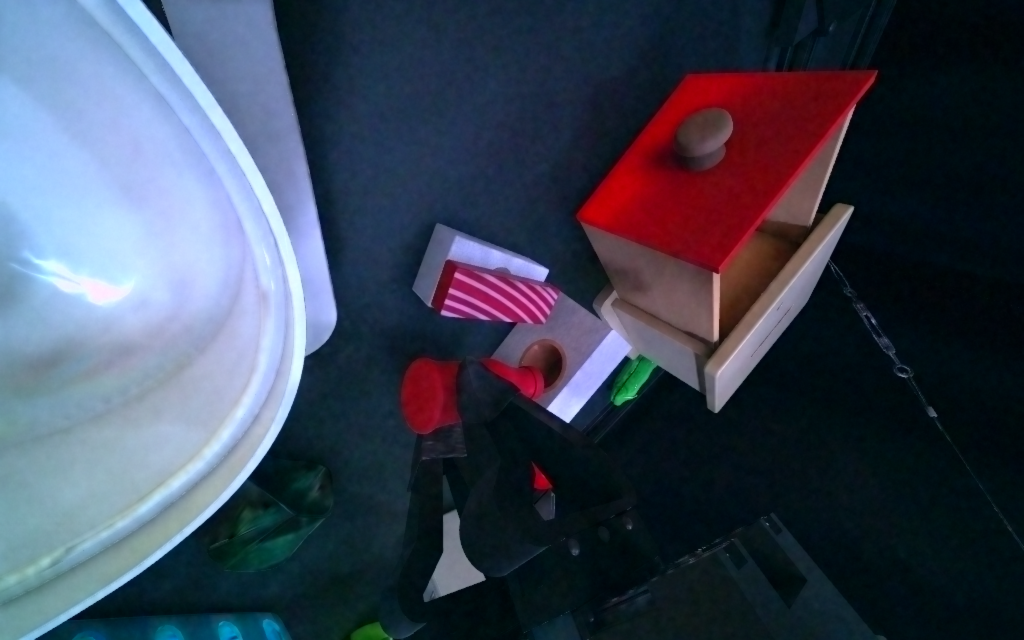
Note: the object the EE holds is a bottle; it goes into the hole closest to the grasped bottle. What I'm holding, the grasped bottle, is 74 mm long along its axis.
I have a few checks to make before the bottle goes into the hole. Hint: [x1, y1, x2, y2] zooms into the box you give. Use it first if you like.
[370, 270, 650, 550]
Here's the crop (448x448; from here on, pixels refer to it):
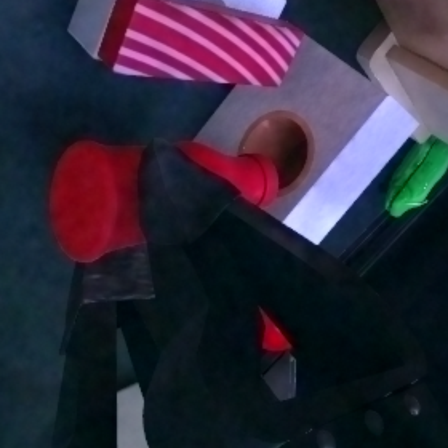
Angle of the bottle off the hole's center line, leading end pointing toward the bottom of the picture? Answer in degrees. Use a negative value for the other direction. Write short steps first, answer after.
Leading end at (258, 181)
50 mm back along its center line: (148, 192)
If it were straight, that would be at (170, 152)
The difference has a component of 46.6 px toward the bottom of the picture
At about 3.49 px/mm, that's 46.6 / 3.49 = 13.4 mm
Its back end leans asin(13.4 / 50) = 16° that way, so its leading end points toward the top of the picture
Final answer: -16
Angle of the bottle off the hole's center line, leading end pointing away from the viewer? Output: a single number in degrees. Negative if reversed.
-5
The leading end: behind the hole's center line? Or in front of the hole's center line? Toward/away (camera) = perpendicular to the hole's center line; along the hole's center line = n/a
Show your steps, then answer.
Leading end at (258, 181), hole at (273, 153)
Gap along the axis ≈ 17.0 mm
Pushed straight in, it lands at (280, 188)
Its miss has a component of 17.8 px toward the viewer
Scale that way ≈ 2.19 px/mm
Offset = 17.8 / 2.19 = 8.1 mm
Final answer: In front
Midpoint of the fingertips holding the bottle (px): (129, 176)
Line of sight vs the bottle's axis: 40°
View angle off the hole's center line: 32°
